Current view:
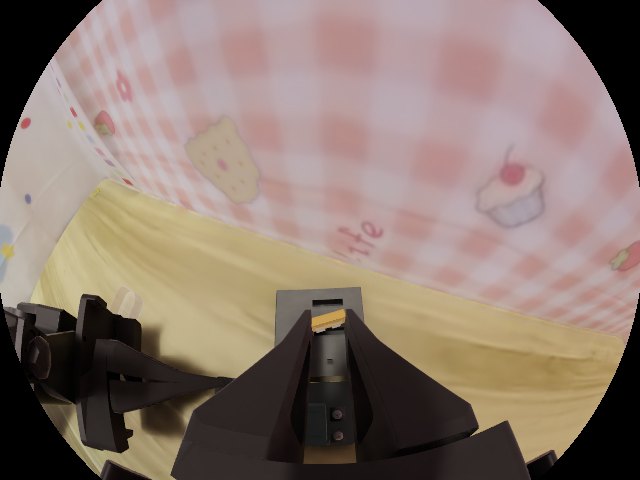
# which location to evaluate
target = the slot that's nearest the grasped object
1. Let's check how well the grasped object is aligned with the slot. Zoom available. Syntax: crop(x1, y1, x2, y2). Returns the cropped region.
crop(280, 300, 380, 400)
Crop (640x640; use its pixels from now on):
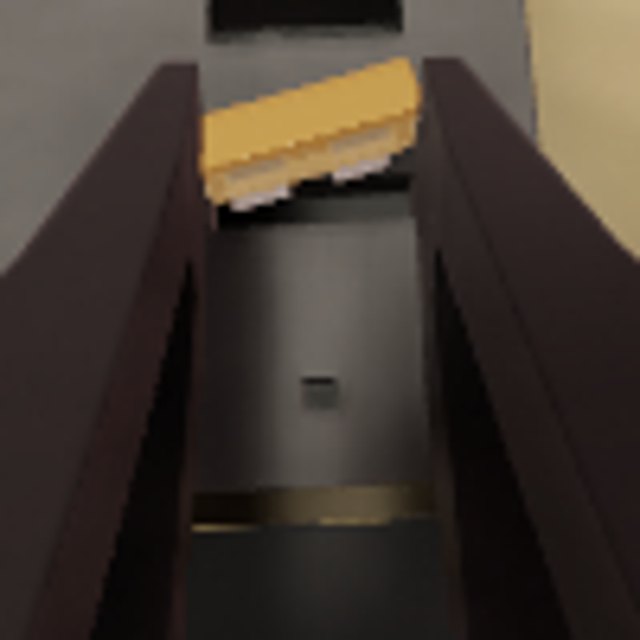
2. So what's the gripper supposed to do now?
Swing the grasped object's back end 9 degrees down in the image, pivoting on its bottom. Twist it 15 degrees clockwise, as seen from its back end. Then guide it straight in.
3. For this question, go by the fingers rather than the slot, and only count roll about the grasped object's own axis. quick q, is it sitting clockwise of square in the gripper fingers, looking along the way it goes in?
no
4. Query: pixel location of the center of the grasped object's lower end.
(311, 186)
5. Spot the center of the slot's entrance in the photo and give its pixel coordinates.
(312, 201)
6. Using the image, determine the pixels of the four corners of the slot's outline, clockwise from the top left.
(209, 182), (413, 173), (416, 218), (209, 228)
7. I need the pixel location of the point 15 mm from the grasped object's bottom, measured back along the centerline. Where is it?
(305, 127)
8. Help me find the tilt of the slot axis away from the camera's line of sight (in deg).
9 degrees
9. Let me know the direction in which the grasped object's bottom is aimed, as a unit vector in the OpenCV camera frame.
[0.07, 0.66, 0.75]
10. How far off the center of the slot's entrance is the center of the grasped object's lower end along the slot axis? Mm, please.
Unclear from nearly end-on: roughly 0 to 11 mm. A side view would settle it.
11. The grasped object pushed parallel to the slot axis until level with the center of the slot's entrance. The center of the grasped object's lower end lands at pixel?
(312, 197)
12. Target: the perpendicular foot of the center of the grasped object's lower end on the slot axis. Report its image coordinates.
(311, 191)
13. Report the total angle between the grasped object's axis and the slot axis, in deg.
9 degrees
